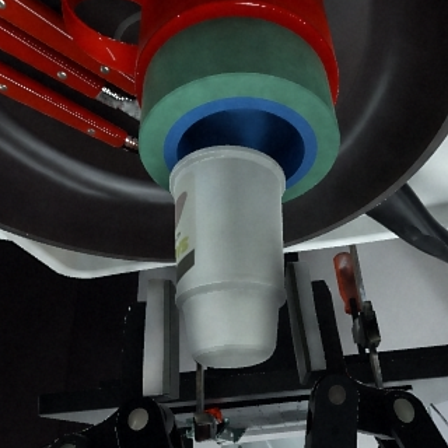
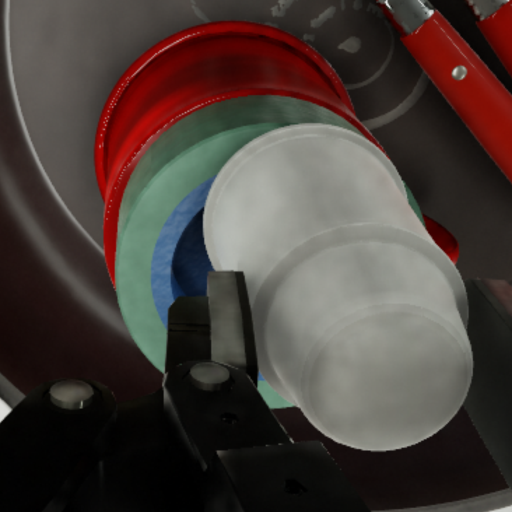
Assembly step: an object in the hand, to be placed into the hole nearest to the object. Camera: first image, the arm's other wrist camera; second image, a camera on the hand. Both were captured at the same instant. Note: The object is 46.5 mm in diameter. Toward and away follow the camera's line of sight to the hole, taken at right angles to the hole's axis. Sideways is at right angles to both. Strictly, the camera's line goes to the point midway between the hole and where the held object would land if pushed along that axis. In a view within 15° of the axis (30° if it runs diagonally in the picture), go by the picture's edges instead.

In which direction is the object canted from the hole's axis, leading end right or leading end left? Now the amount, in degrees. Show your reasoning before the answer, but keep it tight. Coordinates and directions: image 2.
Leading end at (303, 220)
50 mm back along its center line: (356, 322)
If it were straight, that would be at (352, 322)
The difference has a component of 3.7 px right
At about 5.76 px/mm, that's 3.7 / 5.76 = 0.6 mm
Its back end leans asin(0.6 / 50) = 1° that way, so its leading end points left
Final answer: Left, 1°
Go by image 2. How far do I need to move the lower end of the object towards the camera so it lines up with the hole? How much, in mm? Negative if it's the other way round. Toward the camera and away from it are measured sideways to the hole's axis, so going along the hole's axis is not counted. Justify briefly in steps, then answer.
Image 2: leading end at (303, 220), hole at (271, 275)
Image 1: leading end at (228, 184), hole at (241, 157)
Let g be the gap along the axis, d the offset away from image 2's camera, and s the offset to the right in image 2
s ≈ 11.6 mm
In image 2 it looks -9.7 mm out along the axis: 0.44 g + 0.9 d - 0.06 s = -9.7
In image 1 it looks 10.2 mm out along the axis: 0.76 g - 0.59 d + 0.27 s = 10.2
Solving: g = 1.1 mm, d = -10.5 mm
Final answer: -10.5
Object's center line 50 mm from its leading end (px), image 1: (231, 299)
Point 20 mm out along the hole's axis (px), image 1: (244, 201)
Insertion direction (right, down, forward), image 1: [-0.09, -0.88, 0.46]
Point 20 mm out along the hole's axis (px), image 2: (284, 314)
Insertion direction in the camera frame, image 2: [0.02, -0.35, 0.94]
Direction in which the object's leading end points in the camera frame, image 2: [0.00, -0.35, 0.94]
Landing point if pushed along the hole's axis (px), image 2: (303, 219)
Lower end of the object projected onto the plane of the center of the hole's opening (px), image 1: (228, 181)
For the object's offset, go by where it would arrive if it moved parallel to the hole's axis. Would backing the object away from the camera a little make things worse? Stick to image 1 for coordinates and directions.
Yes
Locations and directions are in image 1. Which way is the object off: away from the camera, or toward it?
away
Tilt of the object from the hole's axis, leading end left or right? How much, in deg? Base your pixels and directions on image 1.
Right, 1°
